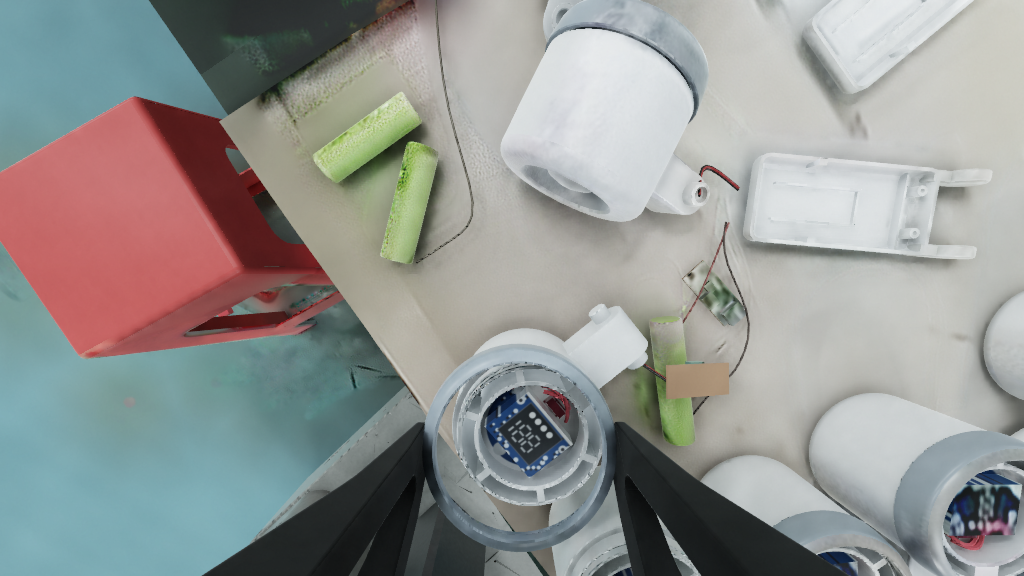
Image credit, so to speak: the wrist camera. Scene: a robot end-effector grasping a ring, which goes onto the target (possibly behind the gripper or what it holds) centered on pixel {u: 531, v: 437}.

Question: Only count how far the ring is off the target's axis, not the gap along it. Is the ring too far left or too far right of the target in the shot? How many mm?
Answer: Left, 4 mm
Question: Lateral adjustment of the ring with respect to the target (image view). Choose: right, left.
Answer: Right
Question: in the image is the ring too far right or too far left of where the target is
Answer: too far left
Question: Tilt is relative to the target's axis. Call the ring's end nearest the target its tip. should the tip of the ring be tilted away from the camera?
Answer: no
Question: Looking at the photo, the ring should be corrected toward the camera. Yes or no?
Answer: No
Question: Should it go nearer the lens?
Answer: No
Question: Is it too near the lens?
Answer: Yes
